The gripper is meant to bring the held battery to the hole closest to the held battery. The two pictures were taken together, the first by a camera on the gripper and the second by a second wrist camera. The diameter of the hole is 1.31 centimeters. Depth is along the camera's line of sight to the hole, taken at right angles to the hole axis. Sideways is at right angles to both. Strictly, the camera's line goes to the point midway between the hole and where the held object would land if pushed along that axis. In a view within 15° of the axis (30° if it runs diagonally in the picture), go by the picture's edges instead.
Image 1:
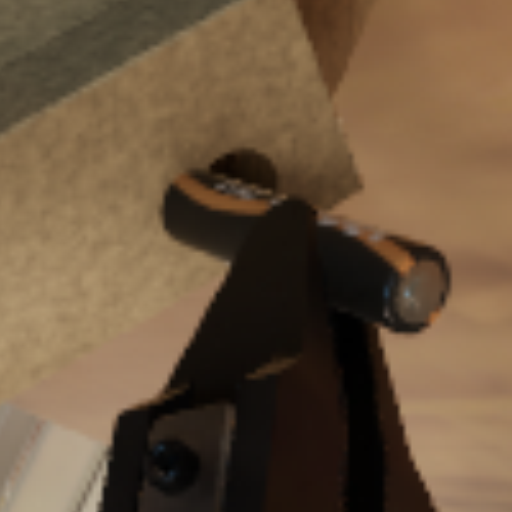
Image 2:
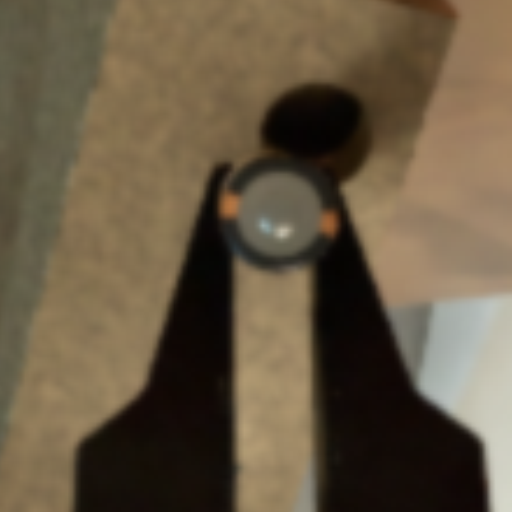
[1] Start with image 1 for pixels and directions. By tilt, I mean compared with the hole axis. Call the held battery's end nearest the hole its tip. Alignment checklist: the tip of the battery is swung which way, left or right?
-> left
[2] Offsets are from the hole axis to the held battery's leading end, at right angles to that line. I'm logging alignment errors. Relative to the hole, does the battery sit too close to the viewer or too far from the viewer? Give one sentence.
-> It sits too close to the viewer.
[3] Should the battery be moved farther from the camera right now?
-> Yes
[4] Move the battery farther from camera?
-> Yes
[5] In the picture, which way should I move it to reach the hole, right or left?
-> right
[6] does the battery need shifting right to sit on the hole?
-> yes
